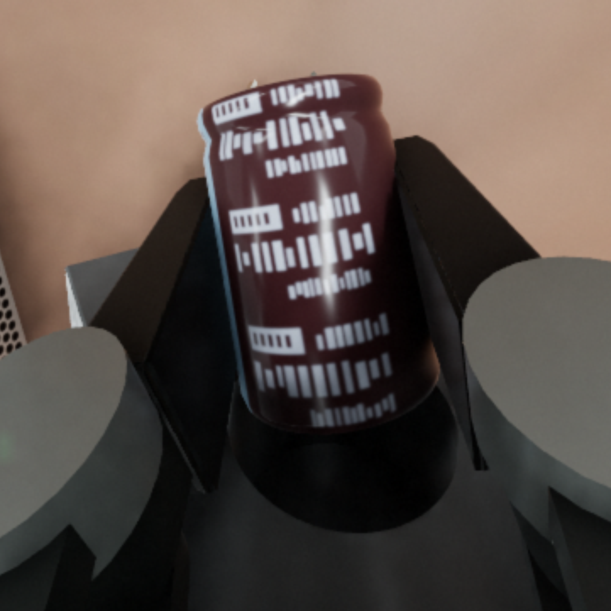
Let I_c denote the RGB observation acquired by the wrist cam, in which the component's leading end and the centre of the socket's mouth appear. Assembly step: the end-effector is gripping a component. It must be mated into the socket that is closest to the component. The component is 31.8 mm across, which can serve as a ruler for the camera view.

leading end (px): (339, 375)
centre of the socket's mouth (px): (338, 407)
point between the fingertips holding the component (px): (311, 210)
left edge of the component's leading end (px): (245, 386)
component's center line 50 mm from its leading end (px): (283, 77)
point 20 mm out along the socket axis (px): (340, 295)
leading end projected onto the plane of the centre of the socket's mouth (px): (339, 406)
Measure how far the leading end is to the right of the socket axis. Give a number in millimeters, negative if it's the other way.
0.1
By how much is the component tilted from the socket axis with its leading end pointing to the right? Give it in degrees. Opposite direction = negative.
12.2
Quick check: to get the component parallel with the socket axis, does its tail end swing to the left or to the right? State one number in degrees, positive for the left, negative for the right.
-12.2
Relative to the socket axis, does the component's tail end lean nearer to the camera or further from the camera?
further
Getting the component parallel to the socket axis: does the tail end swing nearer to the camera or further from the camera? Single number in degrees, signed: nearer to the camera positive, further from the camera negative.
14.7
